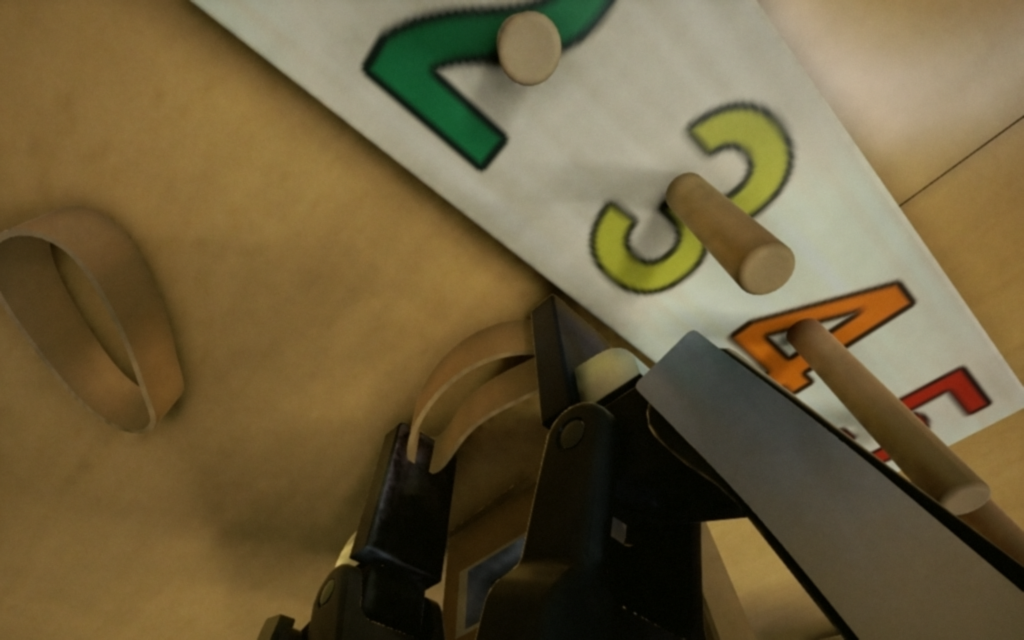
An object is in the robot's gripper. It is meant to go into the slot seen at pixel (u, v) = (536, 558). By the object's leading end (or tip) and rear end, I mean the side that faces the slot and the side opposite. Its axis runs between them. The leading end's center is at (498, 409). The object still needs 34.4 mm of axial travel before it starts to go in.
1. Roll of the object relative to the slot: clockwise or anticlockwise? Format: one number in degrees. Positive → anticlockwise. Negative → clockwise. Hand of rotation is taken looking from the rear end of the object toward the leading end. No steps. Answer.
0
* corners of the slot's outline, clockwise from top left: (467, 570), (612, 483), (627, 543), (464, 629)
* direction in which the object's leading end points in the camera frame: [0.71, 0.57, 0.41]
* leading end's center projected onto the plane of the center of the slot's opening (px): (582, 467)
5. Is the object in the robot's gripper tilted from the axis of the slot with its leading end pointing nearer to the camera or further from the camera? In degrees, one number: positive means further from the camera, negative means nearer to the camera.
0
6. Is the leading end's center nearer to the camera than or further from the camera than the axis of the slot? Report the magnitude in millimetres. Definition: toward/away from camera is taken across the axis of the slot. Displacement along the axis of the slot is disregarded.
0 mm
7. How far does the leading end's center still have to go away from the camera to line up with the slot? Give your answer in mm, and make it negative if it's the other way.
0
